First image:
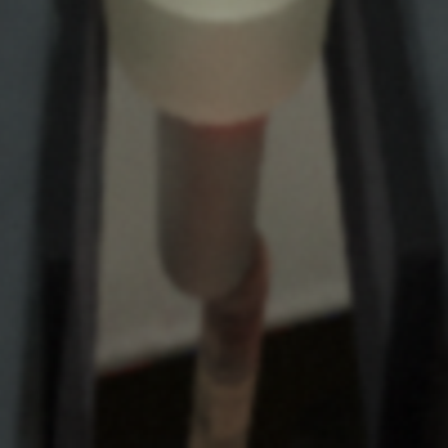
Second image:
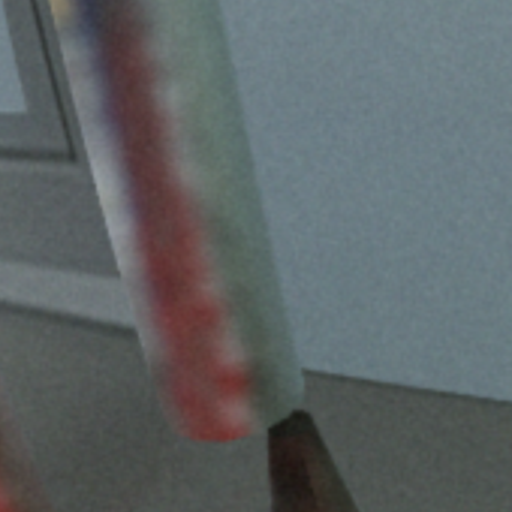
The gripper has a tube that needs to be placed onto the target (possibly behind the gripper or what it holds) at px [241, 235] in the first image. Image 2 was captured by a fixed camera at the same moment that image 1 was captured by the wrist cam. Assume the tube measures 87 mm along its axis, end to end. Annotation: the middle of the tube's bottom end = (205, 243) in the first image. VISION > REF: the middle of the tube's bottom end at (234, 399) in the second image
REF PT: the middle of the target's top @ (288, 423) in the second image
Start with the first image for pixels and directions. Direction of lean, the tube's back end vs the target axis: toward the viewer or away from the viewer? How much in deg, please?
0°

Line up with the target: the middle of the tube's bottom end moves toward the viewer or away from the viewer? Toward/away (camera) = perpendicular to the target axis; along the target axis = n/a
Away

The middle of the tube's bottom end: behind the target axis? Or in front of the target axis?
In front
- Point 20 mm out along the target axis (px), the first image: (248, 177)
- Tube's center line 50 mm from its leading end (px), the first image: (213, 76)
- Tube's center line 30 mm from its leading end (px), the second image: (146, 51)
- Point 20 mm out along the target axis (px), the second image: (234, 200)
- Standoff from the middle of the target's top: 2 mm
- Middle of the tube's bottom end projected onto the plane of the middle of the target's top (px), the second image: (238, 416)
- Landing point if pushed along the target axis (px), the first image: (205, 248)

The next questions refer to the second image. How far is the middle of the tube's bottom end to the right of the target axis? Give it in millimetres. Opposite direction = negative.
-4
